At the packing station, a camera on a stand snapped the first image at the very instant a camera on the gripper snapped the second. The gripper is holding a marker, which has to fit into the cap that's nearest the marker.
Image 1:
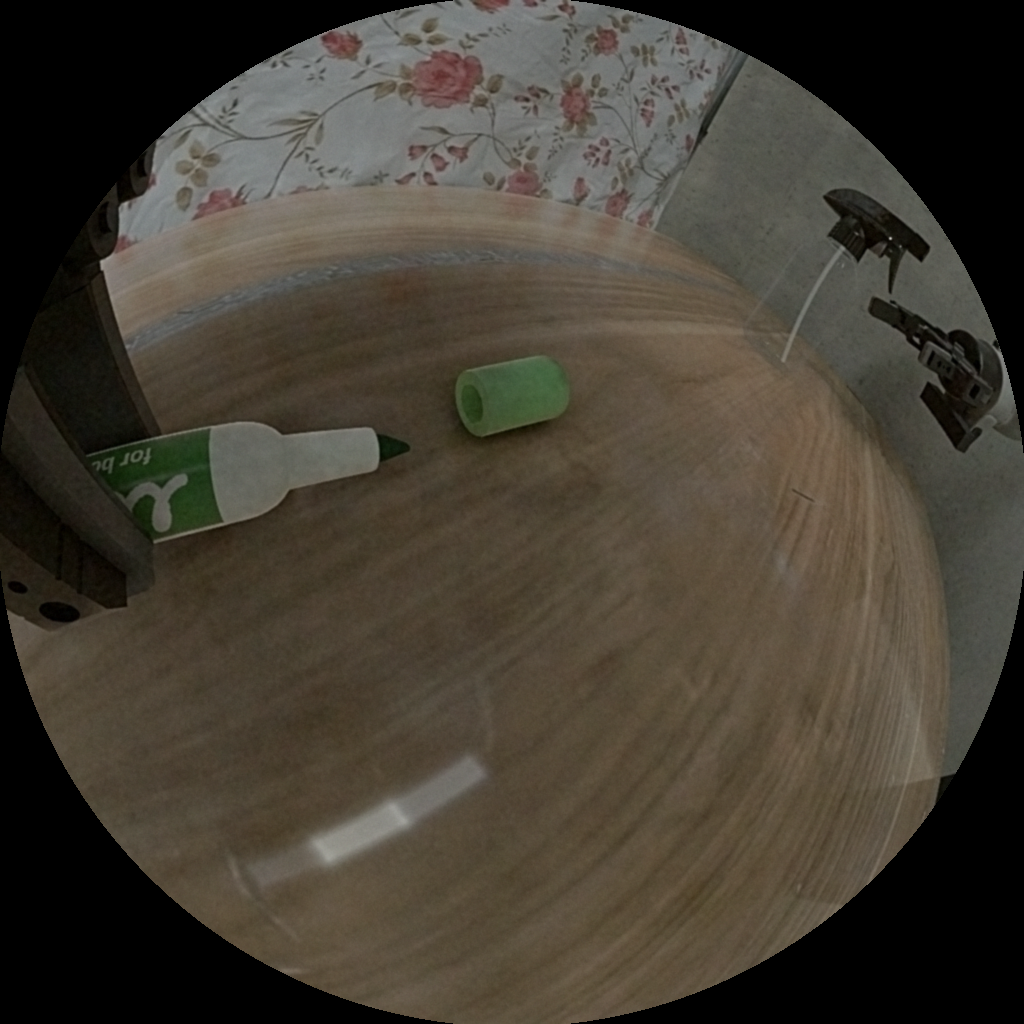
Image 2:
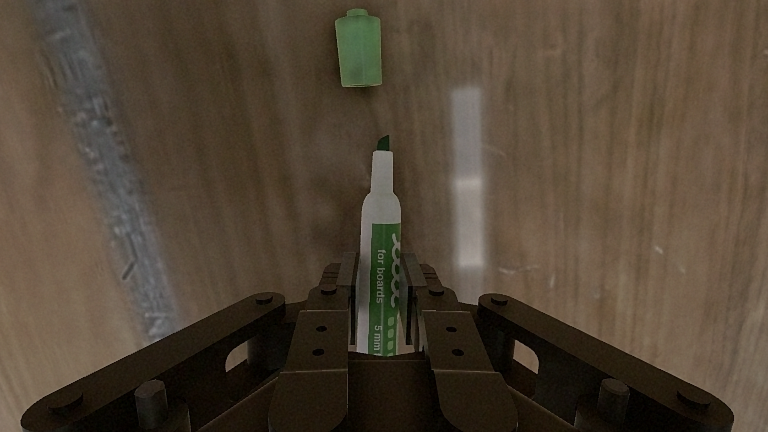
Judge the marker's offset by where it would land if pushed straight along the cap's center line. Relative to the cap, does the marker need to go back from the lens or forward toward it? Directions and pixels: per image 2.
Back from the lens, 2.4 mm.
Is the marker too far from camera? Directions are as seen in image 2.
No
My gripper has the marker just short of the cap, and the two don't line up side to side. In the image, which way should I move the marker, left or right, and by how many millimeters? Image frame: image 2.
Left, 8.3 mm
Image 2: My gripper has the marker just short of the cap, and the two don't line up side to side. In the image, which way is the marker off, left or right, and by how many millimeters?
Right, 8.3 mm
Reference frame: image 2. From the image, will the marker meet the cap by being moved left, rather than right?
Yes
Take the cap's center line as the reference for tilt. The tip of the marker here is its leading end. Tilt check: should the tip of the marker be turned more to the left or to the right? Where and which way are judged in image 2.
left
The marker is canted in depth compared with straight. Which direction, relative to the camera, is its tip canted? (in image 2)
Away from the camera
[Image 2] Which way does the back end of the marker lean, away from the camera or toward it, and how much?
Toward the camera, 10 degrees.
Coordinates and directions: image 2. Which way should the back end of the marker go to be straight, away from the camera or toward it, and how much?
Away from the camera, 10 degrees.
